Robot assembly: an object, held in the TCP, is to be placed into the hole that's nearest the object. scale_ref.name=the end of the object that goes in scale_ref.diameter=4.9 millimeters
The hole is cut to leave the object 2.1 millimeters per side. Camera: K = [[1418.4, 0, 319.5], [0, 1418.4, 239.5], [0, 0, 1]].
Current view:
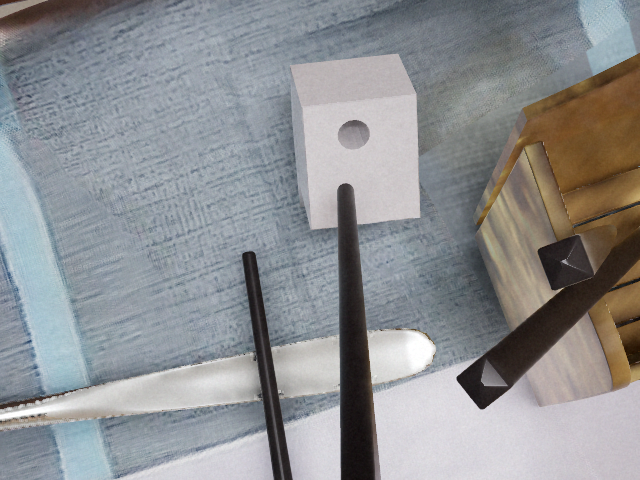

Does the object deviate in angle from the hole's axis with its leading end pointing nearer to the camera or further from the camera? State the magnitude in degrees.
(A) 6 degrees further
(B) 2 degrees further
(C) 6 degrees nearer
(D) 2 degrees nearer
A
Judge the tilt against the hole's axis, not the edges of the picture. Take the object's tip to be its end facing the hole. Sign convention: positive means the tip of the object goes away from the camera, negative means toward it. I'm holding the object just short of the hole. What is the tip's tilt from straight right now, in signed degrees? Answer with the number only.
6
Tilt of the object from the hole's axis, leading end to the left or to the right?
right
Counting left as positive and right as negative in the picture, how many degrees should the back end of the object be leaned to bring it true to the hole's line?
-5°
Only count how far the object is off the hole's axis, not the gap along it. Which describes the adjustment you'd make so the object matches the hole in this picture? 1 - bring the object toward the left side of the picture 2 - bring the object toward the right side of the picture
2
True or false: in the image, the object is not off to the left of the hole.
False
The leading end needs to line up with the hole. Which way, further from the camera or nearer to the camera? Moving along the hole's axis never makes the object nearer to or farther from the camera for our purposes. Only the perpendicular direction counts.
nearer
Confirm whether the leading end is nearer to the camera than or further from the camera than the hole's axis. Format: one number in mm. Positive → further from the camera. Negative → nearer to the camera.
0.7
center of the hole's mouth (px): [353, 134]
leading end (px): [345, 189]
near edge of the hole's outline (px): [349, 120]
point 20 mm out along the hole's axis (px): [364, 166]
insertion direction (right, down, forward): [-0.12, -0.49, 0.86]
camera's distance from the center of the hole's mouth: 39.7 cm
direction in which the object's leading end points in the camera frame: [-0.01, -0.43, 0.90]
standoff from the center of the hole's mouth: 27.7 mm
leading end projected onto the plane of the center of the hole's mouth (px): [331, 144]
